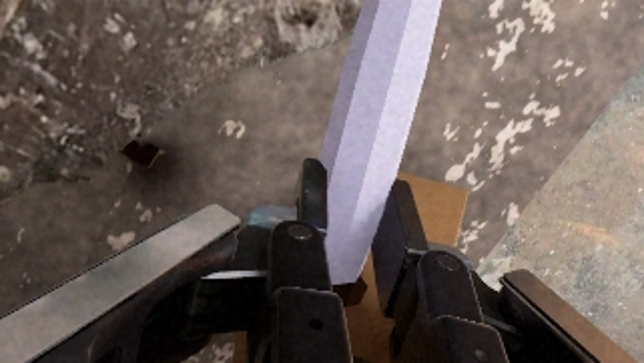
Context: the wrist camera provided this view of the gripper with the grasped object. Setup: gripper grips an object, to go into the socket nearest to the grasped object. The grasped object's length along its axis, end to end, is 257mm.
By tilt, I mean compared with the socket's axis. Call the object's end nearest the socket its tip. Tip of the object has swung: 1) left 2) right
1
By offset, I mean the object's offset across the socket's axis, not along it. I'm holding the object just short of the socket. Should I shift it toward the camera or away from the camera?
I should shift it toward the camera.
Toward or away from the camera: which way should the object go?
Toward the camera
